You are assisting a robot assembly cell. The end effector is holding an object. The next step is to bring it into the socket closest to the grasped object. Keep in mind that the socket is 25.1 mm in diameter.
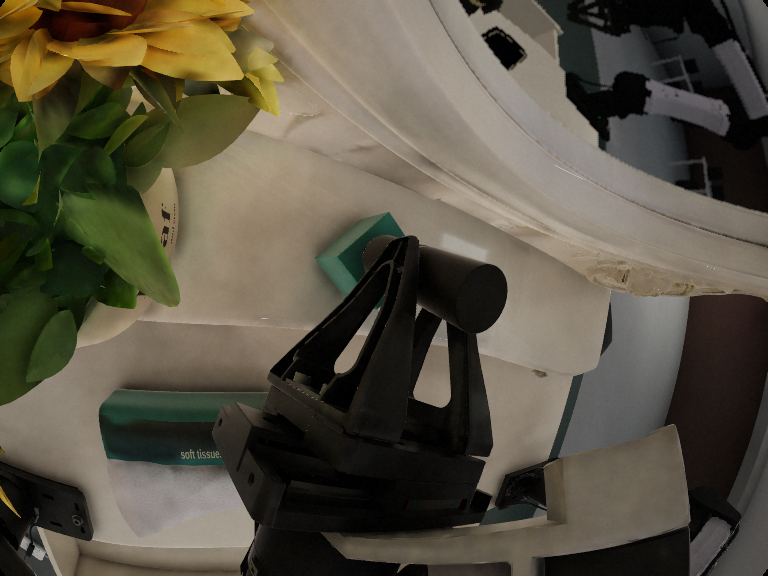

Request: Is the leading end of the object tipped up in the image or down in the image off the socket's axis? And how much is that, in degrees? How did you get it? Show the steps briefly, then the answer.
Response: Leading end at (383, 258)
50 mm back along its center line: (441, 282)
If it were straight, that would be at (446, 257)
The difference has a component of 25.0 px down in the image
At about 2.57 px/mm, that's 25.0 / 2.57 = 9.7 mm
Its rear end leans asin(9.7 / 50) = 11° that way, so its leading end points up in the image
Answer: up, 11 degrees

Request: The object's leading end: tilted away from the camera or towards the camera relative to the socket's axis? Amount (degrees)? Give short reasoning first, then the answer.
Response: Leading end at (383, 258)
50 mm back along its center line: (441, 282)
If it were straight, that would be at (446, 257)
The difference has a component of 3.3 px towards the camera
At about 1.97 px/mm, that's 3.3 / 1.97 = 1.7 mm
Its rear end leans asin(1.7 / 50) = 2° that way, so its leading end points away from the camera
Answer: away, 2 degrees

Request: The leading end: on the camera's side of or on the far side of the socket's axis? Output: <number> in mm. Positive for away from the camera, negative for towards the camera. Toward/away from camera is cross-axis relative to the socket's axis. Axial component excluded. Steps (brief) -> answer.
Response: Leading end at (383, 258), socket at (382, 260)
Gap along the axis ≈ 11.6 mm
Pushed straight in, it lands at (373, 258)
Its miss has a component of 8.9 px towards the camera
Scale that way ≈ 1.6 px/mm
Offset = 8.9 / 1.6 = 5.6 mm
Answer: -5.6

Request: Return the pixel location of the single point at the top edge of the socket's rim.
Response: (381, 237)

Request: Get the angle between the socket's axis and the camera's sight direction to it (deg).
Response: 29 degrees

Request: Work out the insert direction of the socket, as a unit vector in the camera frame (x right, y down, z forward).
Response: [-0.49, -0.07, 0.87]

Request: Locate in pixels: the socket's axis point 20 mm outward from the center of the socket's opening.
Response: (401, 259)
